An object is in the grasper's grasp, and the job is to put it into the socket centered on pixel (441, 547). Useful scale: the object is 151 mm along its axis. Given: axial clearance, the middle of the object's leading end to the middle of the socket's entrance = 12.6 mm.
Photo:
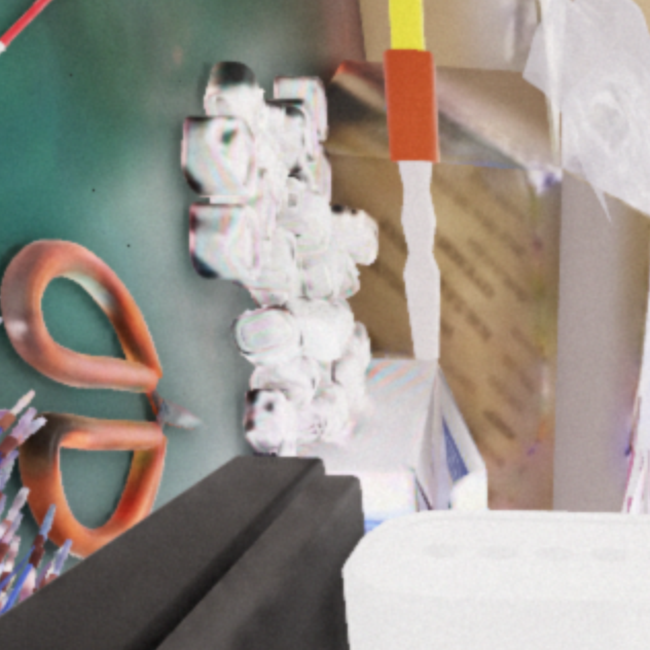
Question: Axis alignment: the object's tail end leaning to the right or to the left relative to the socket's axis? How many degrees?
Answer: 1° left
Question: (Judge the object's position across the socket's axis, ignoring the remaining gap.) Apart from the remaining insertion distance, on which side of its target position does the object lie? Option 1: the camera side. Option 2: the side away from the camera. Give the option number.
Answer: 2
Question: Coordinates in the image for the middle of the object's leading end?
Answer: [426, 358]
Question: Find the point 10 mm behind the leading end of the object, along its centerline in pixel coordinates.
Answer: [417, 196]
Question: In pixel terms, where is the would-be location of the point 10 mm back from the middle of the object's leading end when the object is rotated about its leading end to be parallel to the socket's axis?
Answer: [419, 196]
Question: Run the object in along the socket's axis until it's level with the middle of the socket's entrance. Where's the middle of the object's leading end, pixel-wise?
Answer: [434, 529]
